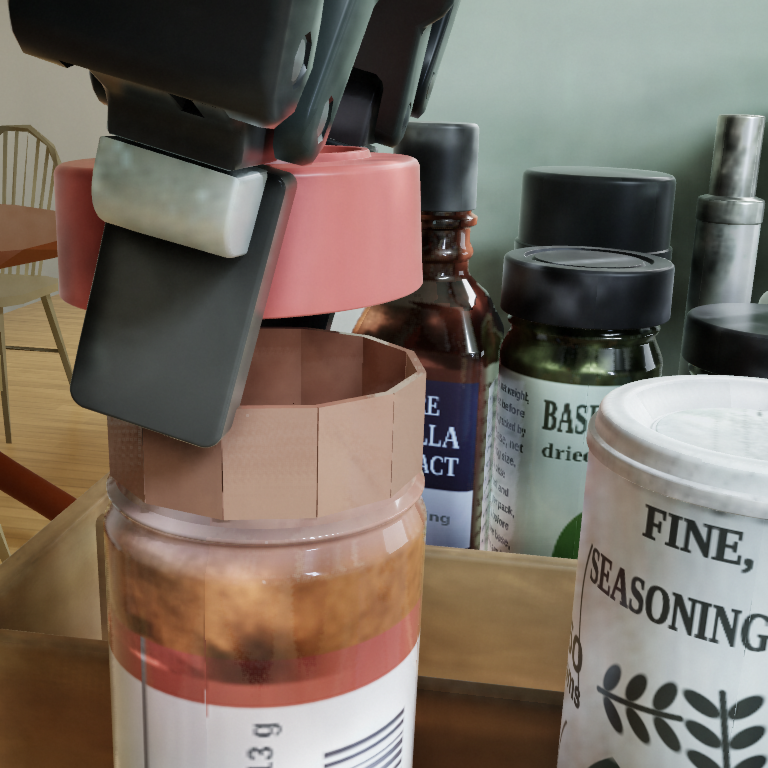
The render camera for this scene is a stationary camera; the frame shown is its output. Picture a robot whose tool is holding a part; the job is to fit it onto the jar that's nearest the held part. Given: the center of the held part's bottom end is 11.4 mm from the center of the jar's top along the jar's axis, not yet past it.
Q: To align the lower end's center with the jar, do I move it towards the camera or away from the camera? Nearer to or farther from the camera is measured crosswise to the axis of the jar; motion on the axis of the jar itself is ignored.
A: Towards
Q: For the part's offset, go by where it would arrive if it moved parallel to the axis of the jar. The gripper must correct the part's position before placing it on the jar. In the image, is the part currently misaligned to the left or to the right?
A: To the left
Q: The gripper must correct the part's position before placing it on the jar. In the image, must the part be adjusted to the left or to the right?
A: To the right
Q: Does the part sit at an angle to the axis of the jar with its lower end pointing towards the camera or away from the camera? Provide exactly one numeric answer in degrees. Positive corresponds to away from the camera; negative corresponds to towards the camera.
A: -1
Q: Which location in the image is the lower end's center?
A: [245, 284]
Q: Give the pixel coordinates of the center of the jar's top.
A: [267, 361]
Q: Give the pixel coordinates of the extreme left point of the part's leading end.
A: [62, 290]
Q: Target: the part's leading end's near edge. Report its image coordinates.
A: [243, 321]
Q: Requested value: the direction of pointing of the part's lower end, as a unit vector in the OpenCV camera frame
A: [0.01, 0.96, 0.27]
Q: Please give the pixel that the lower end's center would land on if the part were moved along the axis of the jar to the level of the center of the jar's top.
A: [245, 353]
